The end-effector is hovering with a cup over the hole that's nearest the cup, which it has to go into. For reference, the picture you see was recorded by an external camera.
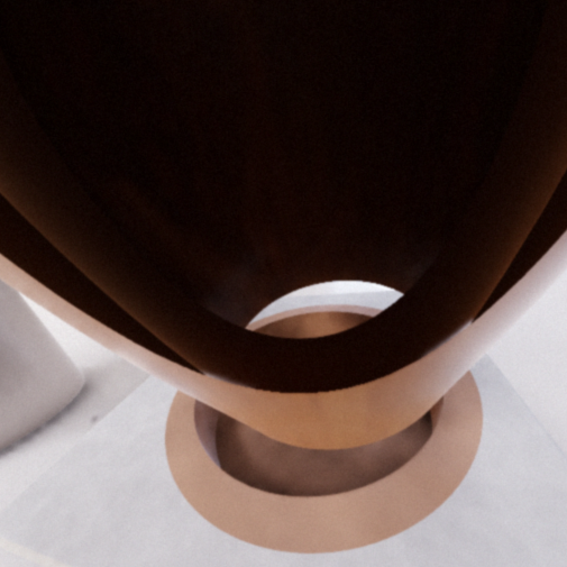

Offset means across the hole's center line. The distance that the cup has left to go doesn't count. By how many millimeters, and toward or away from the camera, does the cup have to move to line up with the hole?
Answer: 1.9 mm toward the camera.
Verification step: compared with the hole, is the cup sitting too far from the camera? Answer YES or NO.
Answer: YES
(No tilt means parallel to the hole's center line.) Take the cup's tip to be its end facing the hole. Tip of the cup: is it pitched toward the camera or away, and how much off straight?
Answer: Away, 11°
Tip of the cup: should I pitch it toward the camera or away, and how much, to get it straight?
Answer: Toward, 11°
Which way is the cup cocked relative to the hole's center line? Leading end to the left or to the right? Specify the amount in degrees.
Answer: Right, 4°
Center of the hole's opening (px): (310, 363)
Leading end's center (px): (326, 336)
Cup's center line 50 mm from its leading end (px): (276, 95)
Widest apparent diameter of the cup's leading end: 229 px
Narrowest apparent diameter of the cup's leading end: 171 px
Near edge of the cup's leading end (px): (351, 450)
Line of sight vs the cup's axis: 45°
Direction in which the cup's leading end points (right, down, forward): [0.22, 0.69, 0.69]
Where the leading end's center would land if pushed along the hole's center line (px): (328, 357)
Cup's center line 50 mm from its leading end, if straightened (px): (299, 105)
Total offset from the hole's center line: 6.4 mm
